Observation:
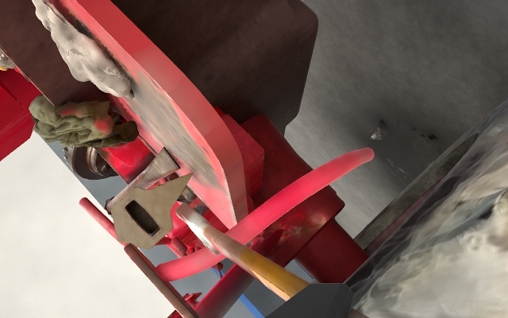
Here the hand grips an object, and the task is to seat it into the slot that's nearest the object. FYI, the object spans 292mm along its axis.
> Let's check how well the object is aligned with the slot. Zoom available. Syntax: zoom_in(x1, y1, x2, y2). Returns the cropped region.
zoom_in(100, 120, 290, 310)
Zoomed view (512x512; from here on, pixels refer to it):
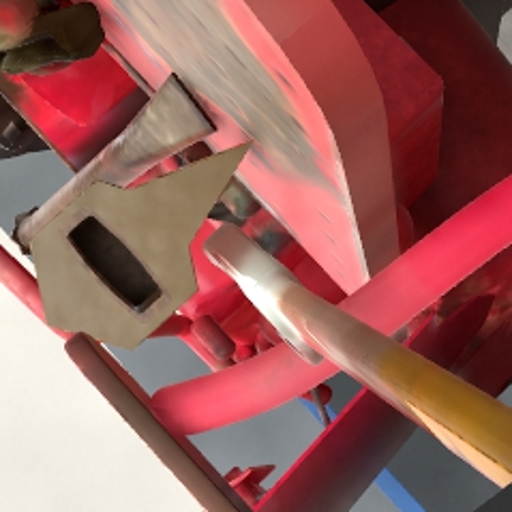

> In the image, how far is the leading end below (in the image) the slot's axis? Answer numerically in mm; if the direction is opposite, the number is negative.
-8.2

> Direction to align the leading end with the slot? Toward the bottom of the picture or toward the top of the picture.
Down

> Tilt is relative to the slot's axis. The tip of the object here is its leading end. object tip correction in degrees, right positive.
5

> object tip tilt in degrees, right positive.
-5

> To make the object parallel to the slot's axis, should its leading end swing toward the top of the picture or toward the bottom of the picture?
Down

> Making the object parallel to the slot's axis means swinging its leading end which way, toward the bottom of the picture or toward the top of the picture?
Down

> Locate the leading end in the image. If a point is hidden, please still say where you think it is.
(257, 285)

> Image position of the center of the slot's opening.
(114, 265)

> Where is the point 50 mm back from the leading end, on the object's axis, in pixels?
(312, 320)

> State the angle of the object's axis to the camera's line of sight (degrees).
14 degrees

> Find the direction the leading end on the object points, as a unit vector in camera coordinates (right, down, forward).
[-0.32, 0.00, 0.95]

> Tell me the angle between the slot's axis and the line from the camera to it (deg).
4 degrees

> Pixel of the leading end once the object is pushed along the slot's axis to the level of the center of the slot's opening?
(190, 242)

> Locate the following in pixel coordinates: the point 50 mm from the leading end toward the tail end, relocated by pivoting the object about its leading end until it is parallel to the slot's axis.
(288, 305)
